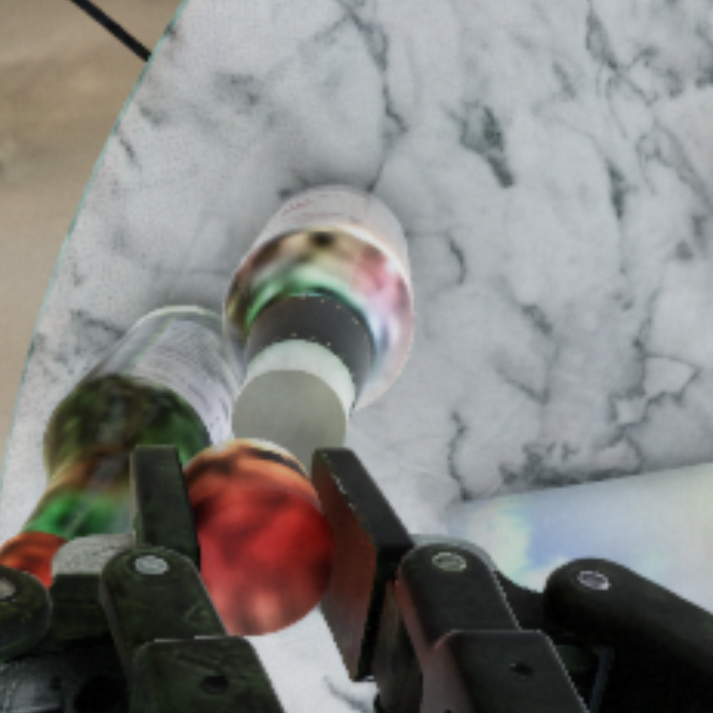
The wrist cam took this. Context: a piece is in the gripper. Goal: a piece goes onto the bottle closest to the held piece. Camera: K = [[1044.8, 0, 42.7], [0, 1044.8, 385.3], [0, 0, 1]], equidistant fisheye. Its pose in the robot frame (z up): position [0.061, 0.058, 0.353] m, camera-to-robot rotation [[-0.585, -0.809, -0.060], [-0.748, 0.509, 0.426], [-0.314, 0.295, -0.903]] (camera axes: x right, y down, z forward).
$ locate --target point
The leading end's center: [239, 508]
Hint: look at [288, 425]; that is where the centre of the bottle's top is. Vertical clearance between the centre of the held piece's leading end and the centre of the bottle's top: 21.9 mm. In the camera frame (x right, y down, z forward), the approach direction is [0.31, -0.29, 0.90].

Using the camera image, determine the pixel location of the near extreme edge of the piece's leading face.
[260, 439]
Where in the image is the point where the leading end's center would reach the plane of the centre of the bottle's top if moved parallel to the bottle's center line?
[256, 460]
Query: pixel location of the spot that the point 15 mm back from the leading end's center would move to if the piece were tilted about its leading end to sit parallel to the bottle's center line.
[225, 548]
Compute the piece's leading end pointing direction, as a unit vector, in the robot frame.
[0.18, 0.23, -0.96]
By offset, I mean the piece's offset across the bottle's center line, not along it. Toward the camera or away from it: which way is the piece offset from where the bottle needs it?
Away
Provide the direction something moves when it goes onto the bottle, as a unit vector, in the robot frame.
[0.00, 0.00, -1.00]
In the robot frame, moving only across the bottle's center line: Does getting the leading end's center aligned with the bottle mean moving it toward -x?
No
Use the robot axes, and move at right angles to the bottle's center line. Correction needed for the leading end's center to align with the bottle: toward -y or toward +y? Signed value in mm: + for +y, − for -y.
-9
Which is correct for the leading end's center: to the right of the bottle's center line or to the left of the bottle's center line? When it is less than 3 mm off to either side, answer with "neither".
Left
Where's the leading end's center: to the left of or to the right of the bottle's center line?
Left
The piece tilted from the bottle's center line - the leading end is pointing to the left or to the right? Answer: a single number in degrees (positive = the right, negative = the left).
-17
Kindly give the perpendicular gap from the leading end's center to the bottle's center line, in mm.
9 mm
